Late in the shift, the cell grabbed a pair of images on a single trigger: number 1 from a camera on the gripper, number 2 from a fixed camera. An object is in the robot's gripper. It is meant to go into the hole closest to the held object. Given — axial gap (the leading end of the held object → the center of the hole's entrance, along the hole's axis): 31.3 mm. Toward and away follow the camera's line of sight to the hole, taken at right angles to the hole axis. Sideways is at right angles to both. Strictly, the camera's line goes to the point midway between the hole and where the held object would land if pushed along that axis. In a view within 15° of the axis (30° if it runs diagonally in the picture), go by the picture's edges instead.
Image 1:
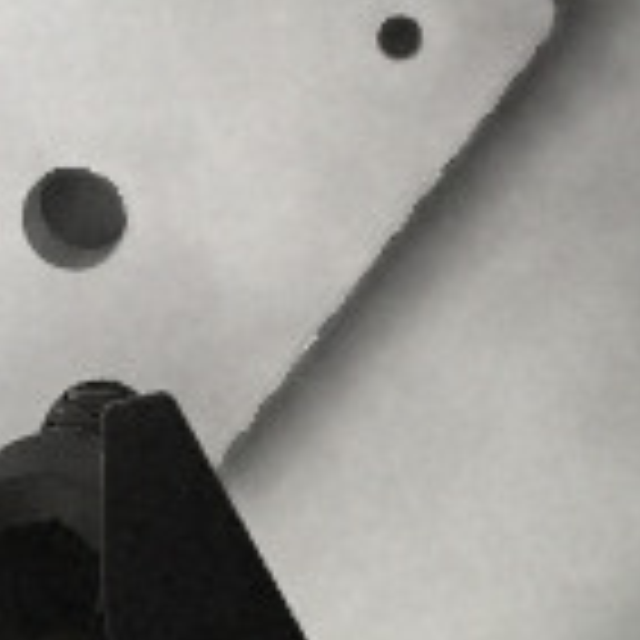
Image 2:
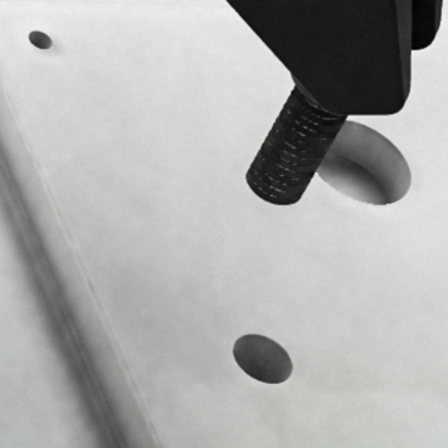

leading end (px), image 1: [102, 432]
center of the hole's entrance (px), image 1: [74, 218]
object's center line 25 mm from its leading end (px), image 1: [51, 558]
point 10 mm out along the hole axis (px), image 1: [57, 239]
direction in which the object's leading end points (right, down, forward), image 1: [0.08, -0.18, 0.98]
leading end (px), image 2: [273, 185]
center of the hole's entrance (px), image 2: [263, 358]
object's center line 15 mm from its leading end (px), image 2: [316, 108]
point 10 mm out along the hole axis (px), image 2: [291, 312]
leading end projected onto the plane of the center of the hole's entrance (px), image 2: [186, 336]
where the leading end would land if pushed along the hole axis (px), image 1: [146, 331]
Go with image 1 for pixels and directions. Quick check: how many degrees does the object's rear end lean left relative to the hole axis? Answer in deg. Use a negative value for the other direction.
0
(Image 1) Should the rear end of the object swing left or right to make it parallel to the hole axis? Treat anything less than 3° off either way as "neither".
neither
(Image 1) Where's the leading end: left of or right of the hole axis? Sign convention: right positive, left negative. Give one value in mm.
+6.2
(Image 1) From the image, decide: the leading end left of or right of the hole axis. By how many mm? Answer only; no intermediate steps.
right, 6.2 mm
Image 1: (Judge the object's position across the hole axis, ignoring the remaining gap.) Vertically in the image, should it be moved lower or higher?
Higher
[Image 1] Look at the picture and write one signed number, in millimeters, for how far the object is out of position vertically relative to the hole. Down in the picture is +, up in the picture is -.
+9.9 mm
